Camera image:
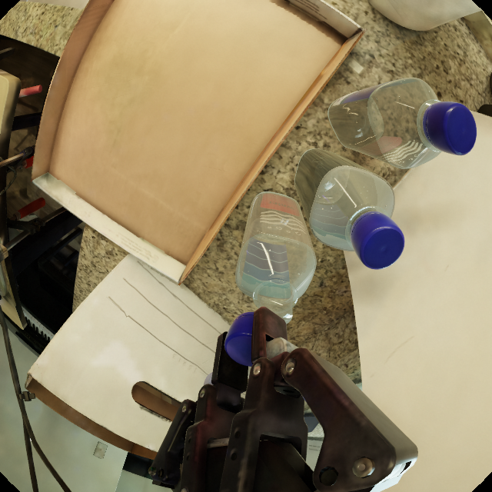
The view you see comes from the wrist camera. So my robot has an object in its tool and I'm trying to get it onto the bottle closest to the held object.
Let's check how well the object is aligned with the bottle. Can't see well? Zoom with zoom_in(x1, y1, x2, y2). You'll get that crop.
zoom_in(200, 250, 340, 390)
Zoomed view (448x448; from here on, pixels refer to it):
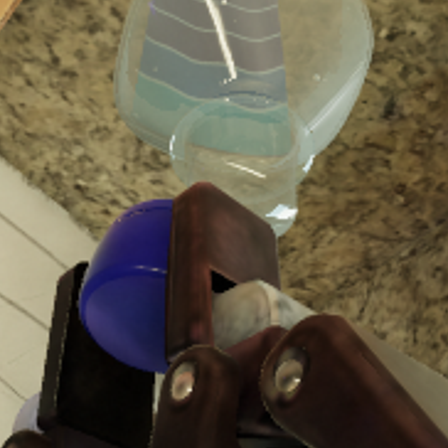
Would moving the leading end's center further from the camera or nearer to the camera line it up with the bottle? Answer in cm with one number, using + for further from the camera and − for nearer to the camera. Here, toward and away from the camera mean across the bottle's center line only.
-0.2
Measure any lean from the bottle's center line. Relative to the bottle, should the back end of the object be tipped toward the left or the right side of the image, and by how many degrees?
Toward the right side, 7 degrees
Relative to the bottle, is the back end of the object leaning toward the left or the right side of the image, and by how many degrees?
Toward the left side, 7 degrees
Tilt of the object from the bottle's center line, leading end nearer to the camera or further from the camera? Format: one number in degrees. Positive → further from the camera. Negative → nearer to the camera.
10
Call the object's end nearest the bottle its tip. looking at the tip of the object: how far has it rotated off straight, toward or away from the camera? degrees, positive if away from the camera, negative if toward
+10°
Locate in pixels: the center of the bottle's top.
[241, 212]
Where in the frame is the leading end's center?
[176, 252]
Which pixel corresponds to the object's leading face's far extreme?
[174, 301]
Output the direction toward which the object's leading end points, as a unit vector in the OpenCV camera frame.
[0.22, -0.34, 0.91]
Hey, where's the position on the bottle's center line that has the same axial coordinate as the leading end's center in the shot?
[241, 247]
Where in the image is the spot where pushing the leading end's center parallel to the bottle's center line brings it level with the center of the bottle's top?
[179, 217]
